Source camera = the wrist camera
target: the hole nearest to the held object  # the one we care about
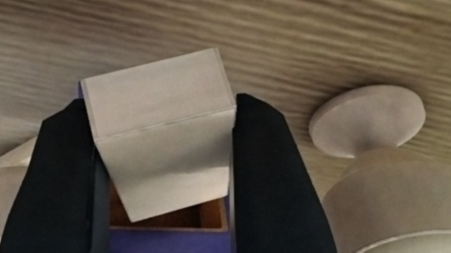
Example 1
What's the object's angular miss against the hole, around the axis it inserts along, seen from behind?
12 degrees counterclockwise
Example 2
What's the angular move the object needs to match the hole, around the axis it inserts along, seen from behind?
12 degrees clockwise
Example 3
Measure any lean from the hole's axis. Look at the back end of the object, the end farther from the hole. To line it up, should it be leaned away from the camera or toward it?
Away
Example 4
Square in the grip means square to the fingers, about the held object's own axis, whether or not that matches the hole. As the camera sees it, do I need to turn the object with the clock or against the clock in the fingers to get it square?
with
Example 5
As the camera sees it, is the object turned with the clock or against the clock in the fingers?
against
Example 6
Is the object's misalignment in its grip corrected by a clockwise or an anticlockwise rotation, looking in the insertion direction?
Clockwise
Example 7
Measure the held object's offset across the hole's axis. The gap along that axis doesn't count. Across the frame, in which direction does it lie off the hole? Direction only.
right
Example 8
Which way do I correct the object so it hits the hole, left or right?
left
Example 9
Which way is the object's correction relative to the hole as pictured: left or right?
Left
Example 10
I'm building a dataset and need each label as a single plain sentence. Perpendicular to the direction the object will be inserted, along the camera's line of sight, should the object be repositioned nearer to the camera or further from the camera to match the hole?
It should be repositioned further from the camera.
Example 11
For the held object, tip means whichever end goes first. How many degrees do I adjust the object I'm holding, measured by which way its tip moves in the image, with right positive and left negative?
-8°
